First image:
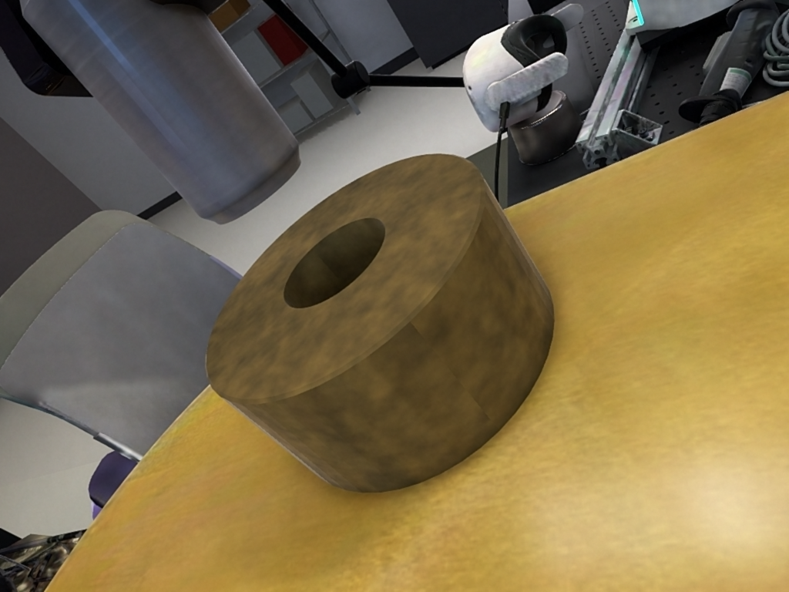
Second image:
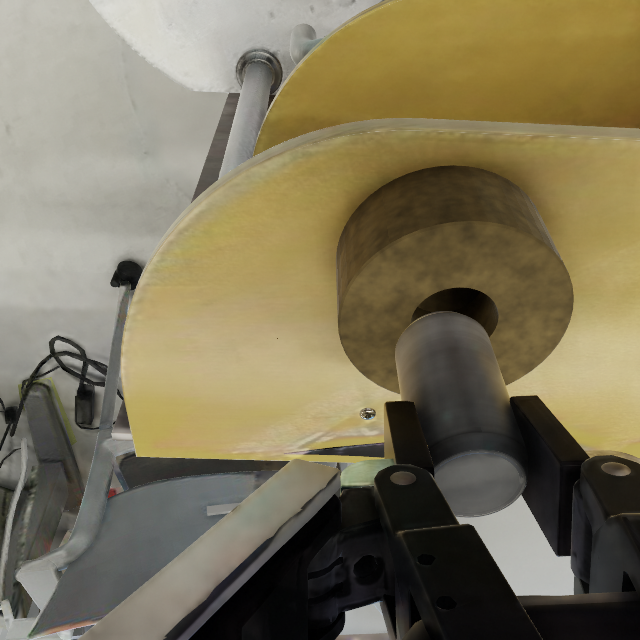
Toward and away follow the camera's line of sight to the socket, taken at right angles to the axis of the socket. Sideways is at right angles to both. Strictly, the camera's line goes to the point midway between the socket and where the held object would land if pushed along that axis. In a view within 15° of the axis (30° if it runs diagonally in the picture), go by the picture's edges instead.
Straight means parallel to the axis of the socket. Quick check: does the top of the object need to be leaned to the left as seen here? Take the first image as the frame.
Yes.
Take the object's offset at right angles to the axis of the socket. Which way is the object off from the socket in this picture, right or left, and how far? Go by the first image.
Left, 2.4 mm
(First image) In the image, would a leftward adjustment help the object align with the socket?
No
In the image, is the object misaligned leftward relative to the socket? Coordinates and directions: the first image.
Yes
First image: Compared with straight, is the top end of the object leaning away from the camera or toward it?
Away
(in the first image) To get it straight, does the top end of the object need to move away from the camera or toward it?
Toward
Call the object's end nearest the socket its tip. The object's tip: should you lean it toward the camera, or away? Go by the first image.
away
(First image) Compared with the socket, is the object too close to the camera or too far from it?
Too far
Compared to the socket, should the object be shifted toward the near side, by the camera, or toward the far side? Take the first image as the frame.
Toward the near side, 11.8 mm.
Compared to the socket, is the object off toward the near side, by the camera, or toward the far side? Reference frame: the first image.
Toward the far side, 11.8 mm.
